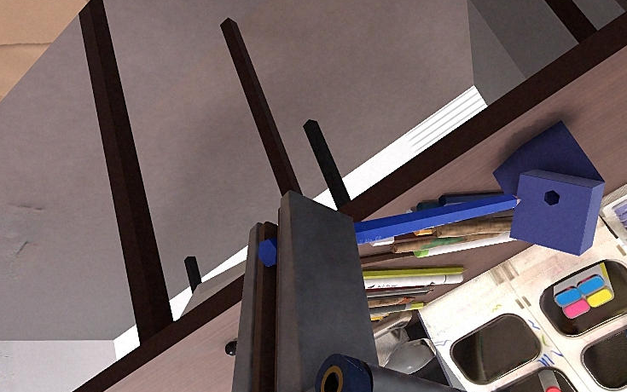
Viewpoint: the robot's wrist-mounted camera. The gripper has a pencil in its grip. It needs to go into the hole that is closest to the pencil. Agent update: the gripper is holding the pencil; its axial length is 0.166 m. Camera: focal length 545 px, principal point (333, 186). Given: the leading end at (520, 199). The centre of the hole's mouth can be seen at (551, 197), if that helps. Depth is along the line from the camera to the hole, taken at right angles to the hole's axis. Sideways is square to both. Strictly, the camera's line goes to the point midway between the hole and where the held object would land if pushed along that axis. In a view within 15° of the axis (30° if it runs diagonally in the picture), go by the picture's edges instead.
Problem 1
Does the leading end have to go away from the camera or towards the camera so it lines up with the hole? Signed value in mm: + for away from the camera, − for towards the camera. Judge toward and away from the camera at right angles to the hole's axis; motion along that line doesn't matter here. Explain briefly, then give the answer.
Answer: Leading end at (520, 199), hole at (551, 197)
Gap along the axis ≈ 31.4 mm
Pushed straight in, it lands at (541, 191)
Its miss has a component of 6.9 px away from the camera
Scale that way ≈ 1.89 px/mm
Offset = 6.9 / 1.89 = 3.7 mm
Answer: -3.7
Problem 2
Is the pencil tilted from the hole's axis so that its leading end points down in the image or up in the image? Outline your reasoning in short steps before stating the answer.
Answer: Leading end at (520, 199)
50 mm back along its center line: (473, 209)
If it were straight, that would be at (477, 215)
The difference has a component of 7.0 px up in the image
At about 2.42 px/mm, that's 7.0 / 2.42 = 2.9 mm
Its tail end leans asin(2.9 / 50) = 3° that way, so its leading end points down in the image
Answer: Down
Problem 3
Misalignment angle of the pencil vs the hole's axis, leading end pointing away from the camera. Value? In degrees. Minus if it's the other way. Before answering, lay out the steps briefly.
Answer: If it were straight, the pencil would be seen about 21° from end-on
It's seen about 22° from end-on
Its tail end leans 22 - 21 = 1° away from the camera, so its leading end points towards the camera
Answer: -1
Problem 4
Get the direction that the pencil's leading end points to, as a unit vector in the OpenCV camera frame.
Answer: [0.65, -0.07, 0.76]
